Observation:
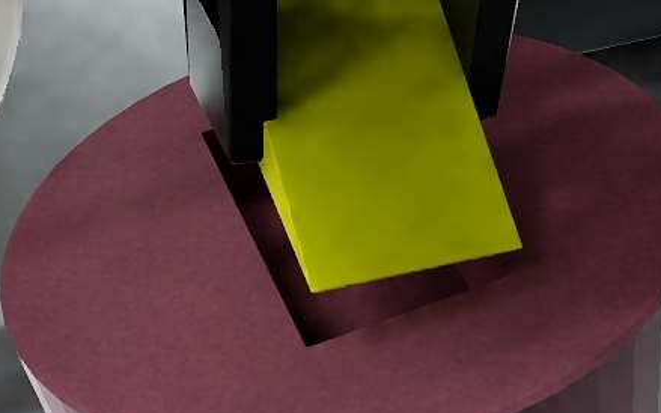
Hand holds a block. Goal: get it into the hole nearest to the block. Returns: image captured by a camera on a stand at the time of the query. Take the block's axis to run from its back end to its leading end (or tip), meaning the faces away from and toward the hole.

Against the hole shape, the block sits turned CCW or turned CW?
CW
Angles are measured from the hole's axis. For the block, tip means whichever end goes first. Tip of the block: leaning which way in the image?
Left
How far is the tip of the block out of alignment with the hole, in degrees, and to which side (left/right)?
10 degrees, left
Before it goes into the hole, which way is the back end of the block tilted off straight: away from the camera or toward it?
The back end is tilted 8° toward the camera.
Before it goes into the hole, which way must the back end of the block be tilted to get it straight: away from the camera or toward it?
The back end must be tilted 8° away from the camera.
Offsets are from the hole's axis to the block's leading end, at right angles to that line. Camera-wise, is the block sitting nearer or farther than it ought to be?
nearer
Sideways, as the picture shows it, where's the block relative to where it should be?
Too far right
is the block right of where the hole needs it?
yes
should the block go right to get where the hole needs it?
no
